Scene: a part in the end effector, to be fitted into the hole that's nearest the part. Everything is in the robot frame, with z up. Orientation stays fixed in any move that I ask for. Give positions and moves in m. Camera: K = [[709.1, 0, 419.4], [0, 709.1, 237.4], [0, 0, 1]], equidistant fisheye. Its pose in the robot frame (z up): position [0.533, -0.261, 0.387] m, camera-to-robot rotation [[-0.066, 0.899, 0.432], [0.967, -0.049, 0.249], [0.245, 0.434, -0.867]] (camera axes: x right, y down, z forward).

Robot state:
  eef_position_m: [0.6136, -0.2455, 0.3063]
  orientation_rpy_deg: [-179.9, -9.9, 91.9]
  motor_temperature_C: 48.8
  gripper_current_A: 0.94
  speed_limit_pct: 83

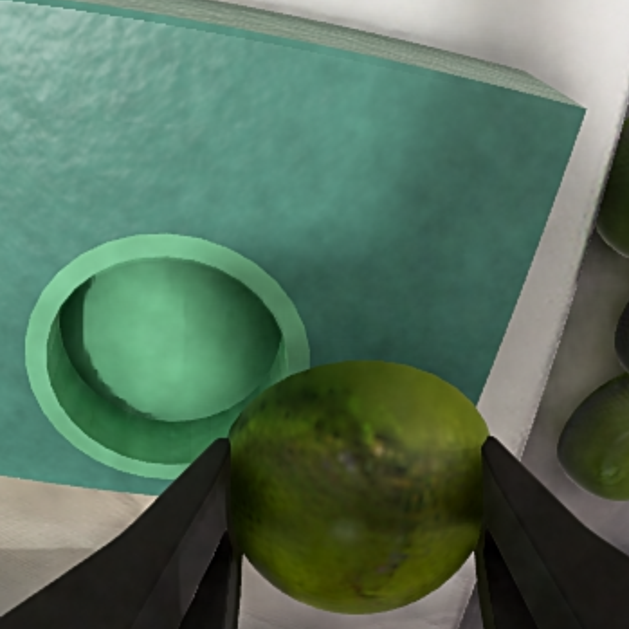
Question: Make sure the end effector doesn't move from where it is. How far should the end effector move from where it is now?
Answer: [0.0000, 0.0000, 0.0000]
